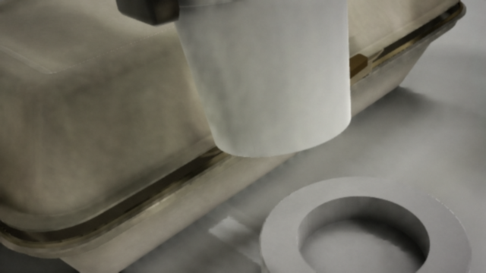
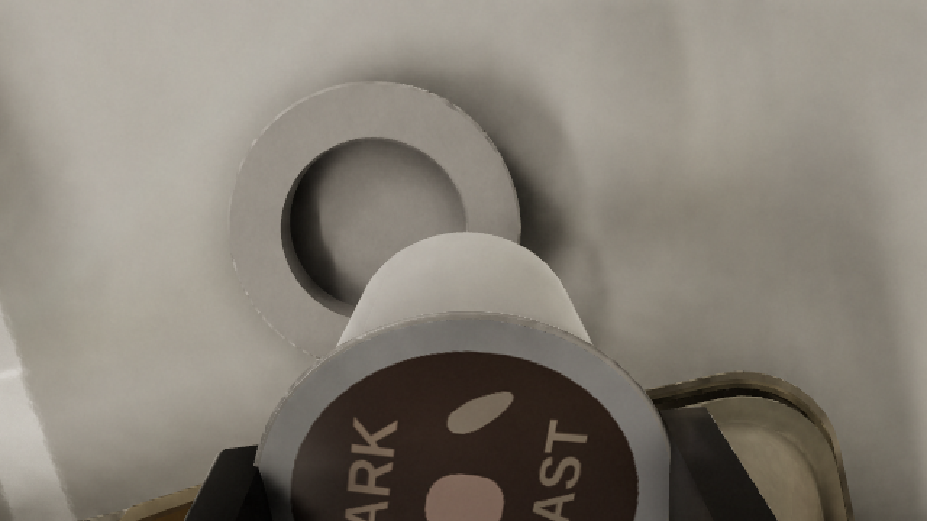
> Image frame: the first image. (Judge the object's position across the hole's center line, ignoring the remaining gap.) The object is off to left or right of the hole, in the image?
Left

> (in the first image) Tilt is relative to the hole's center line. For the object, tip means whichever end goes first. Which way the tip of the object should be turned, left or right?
It should be turned to the left.

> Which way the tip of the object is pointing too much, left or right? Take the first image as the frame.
It points too much to the right.

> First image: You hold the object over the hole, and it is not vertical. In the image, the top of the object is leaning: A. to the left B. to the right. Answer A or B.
A

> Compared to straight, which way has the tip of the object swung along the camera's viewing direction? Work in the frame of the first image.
Toward the camera

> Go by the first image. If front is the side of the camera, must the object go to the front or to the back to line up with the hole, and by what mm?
To the back, 2.6 mm.
